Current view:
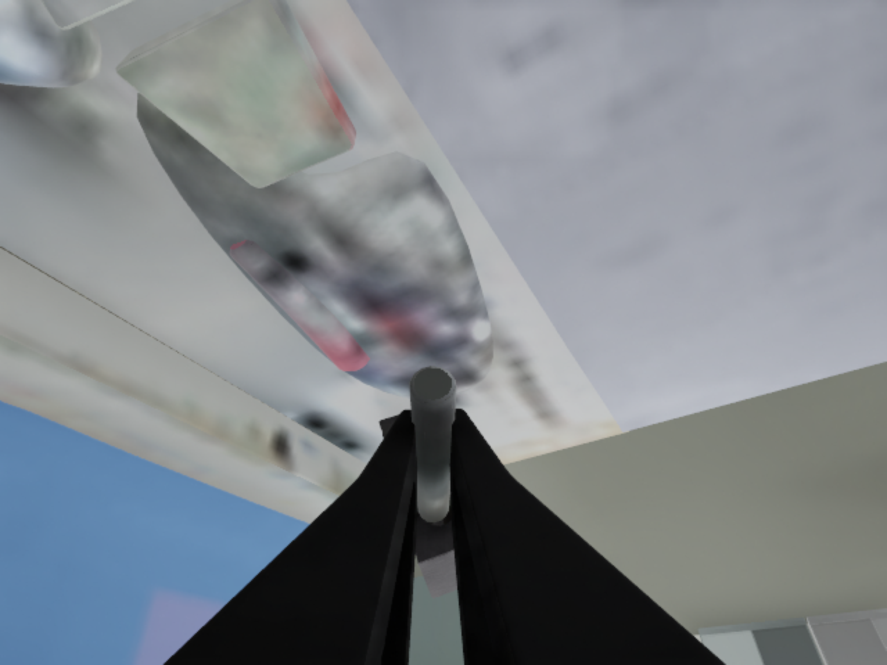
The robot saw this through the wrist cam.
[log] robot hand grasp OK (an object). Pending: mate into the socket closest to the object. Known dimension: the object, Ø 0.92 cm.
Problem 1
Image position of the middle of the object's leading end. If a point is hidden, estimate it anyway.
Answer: (433, 507)
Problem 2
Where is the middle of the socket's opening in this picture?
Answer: (438, 507)
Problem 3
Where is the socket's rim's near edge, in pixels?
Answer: (442, 525)
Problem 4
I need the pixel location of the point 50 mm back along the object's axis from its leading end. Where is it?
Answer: (432, 422)
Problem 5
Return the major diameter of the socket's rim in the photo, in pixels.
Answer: 36 px
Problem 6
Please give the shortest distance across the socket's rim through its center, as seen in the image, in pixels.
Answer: 34 px
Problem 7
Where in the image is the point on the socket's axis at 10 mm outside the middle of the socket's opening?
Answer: (435, 494)
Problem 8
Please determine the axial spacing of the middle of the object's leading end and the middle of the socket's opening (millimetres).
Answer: 0.6 mm
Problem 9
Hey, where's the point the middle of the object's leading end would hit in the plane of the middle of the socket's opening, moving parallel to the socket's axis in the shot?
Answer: (433, 508)
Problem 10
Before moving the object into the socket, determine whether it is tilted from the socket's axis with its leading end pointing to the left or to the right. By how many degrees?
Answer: Left, 5°
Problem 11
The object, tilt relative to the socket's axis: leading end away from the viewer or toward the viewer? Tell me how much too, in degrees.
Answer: Away, 2°
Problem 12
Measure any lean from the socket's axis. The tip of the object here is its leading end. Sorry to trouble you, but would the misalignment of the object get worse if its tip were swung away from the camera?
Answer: Yes
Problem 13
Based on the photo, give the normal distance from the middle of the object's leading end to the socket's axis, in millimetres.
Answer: 1.6 mm
